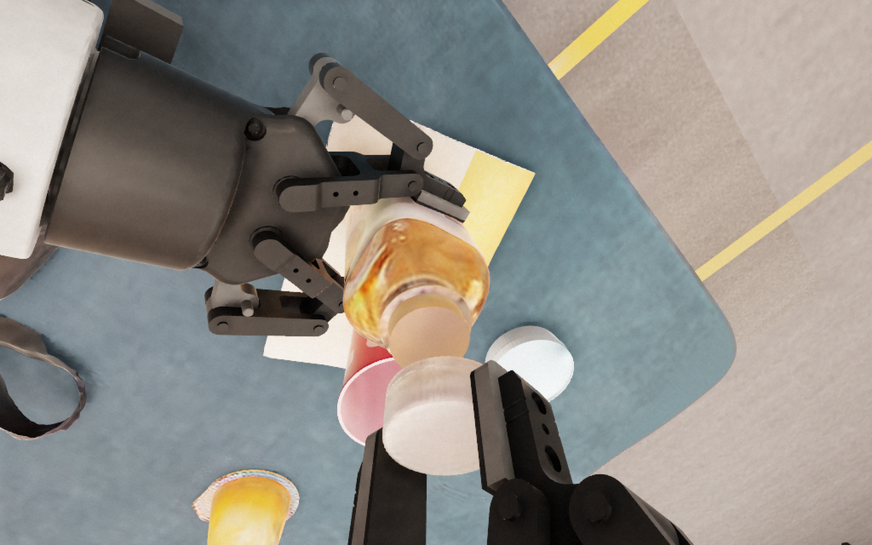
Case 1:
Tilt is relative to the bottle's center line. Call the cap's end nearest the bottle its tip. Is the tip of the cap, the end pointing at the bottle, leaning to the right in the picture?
Yes
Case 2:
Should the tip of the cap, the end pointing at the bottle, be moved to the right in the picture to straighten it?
No
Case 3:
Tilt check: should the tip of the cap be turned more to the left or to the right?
left
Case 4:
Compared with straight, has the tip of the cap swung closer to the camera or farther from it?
closer
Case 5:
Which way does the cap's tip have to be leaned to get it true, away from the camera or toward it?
Away
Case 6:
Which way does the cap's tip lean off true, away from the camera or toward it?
Toward
